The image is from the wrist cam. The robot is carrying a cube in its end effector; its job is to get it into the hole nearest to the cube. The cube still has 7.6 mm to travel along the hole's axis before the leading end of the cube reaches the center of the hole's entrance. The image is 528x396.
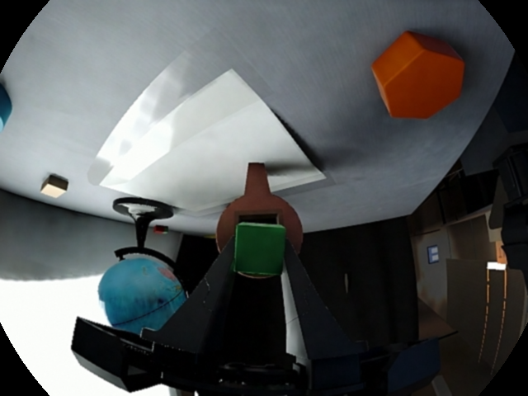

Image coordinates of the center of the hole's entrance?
(259, 234)
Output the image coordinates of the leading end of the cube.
(260, 243)
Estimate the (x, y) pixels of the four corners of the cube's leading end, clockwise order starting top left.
(241, 222), (281, 224), (278, 263), (239, 260)
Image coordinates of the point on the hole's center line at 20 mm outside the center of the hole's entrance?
(259, 229)
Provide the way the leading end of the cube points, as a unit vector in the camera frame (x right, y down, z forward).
[0.00, 0.07, 1.00]
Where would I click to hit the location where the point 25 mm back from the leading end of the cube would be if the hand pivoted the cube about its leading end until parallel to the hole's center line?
(260, 239)
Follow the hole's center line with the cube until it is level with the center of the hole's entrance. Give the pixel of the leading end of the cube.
(260, 244)
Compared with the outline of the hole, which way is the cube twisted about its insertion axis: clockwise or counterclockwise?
It's twisted clockwise.
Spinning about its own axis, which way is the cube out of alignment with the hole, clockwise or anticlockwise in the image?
It's out clockwise.
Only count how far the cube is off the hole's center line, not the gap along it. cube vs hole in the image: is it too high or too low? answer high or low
low
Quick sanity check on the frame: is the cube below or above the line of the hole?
Below
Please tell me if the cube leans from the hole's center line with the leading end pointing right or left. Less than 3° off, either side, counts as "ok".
ok
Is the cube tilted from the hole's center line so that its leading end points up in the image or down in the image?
up
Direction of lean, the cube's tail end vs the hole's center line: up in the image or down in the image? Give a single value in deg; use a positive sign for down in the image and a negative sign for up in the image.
13
